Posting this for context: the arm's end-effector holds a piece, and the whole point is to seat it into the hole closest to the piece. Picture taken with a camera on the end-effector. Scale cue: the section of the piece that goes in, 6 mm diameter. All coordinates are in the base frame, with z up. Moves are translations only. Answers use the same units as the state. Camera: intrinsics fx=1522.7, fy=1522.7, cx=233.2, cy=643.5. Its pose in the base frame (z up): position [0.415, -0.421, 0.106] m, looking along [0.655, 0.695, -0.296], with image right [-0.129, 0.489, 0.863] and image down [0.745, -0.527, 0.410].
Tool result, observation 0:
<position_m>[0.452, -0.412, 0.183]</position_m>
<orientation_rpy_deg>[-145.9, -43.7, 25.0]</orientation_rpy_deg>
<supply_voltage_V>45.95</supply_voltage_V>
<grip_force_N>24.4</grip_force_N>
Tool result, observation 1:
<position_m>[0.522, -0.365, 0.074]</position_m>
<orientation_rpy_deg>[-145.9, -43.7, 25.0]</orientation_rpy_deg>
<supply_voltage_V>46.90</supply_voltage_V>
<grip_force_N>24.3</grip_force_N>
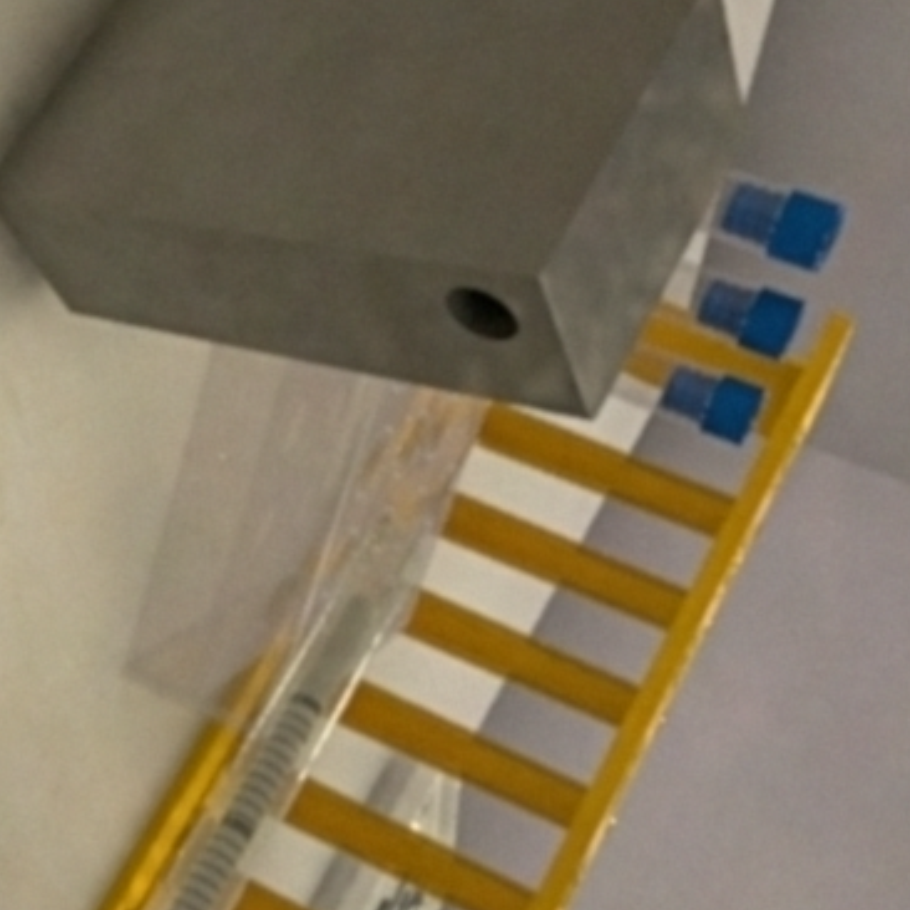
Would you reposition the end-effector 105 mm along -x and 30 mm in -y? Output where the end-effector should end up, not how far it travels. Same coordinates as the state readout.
[0.417, -0.395, 0.074]
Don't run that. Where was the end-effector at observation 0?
[0.452, -0.412, 0.183]
